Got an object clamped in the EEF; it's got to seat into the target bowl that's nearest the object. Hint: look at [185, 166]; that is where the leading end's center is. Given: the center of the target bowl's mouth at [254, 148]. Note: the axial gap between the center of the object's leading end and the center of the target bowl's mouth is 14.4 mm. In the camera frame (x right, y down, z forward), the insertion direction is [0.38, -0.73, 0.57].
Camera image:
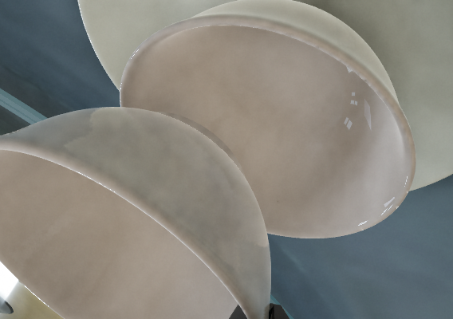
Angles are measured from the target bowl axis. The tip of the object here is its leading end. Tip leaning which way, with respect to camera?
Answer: Away from the camera.
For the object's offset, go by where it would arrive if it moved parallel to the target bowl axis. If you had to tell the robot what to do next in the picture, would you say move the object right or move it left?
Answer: I'd say move it right.
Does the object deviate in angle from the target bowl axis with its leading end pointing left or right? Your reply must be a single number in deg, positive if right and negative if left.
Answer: 6
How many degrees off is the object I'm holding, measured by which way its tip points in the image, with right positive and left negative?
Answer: 6°
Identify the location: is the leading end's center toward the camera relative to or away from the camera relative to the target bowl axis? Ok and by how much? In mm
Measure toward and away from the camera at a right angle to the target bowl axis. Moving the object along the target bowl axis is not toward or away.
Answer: Away, 10 mm
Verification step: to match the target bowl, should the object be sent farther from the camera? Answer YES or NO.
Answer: NO
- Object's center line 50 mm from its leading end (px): [107, 271]
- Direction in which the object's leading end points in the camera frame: [0.47, -0.65, 0.60]
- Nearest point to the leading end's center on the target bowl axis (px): [241, 177]
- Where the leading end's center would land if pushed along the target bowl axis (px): [199, 138]
